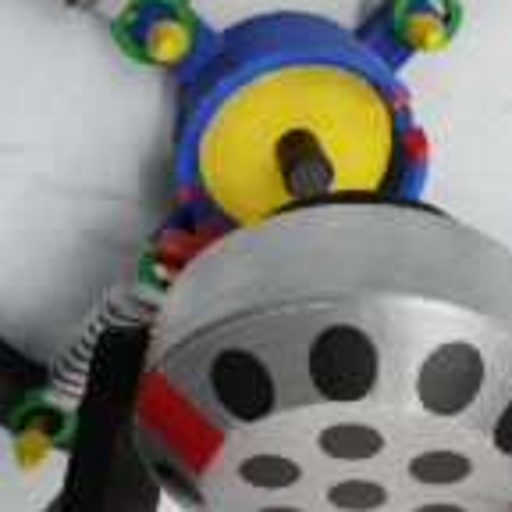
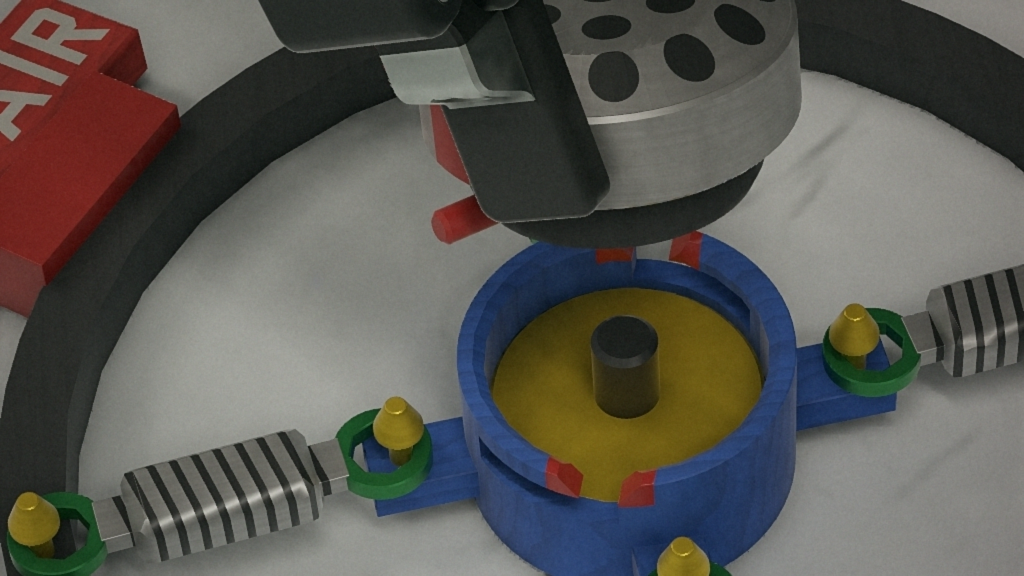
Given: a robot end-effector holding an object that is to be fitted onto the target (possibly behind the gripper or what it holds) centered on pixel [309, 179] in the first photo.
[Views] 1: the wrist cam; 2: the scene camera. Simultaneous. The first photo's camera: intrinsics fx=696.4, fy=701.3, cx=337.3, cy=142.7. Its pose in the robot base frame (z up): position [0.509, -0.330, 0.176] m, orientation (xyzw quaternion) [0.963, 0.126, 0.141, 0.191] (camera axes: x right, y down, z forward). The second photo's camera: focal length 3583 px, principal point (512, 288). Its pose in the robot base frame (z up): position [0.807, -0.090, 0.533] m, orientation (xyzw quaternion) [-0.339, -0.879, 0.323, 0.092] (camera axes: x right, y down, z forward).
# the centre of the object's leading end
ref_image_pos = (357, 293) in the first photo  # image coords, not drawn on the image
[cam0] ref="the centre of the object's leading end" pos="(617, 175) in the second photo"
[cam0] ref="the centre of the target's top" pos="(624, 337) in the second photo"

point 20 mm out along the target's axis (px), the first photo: (328, 224)
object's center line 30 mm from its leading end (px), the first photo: (357, 459)
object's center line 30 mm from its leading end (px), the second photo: (602, 18)
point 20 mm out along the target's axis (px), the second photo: (620, 265)
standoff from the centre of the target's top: 43.8 mm
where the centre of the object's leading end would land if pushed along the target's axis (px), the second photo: (625, 337)
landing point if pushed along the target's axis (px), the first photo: (309, 179)

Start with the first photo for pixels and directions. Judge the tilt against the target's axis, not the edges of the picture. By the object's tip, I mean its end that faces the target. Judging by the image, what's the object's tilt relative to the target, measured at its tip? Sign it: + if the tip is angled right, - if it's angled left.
17°

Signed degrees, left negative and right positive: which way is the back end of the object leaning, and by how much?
-17°

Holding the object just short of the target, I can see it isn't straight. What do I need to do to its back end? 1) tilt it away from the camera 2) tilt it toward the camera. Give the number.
2

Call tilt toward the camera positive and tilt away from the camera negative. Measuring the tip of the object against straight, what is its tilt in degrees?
+6°
